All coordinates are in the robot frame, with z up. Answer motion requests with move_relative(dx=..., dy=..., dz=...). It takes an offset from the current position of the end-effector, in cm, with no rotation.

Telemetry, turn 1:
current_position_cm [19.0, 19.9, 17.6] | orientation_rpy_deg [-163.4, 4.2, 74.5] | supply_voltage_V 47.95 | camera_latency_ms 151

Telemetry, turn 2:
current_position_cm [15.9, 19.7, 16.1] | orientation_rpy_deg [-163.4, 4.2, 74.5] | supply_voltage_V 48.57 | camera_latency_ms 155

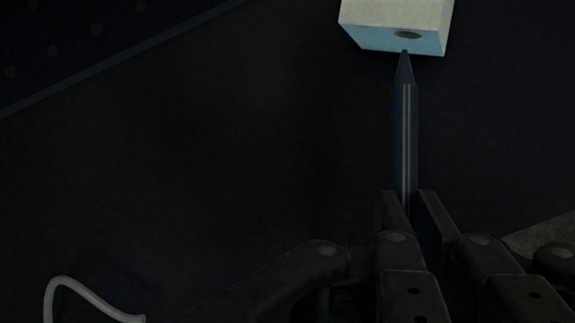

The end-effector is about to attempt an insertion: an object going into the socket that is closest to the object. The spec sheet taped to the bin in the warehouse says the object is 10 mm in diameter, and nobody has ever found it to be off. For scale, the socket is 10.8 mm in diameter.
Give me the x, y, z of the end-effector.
[15.9, 19.7, 16.1]
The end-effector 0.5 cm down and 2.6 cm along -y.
move_relative(dx=0.0, dy=-2.6, dz=-0.5)
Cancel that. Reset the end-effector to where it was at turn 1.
move_relative(dx=3.1, dy=0.2, dz=1.5)
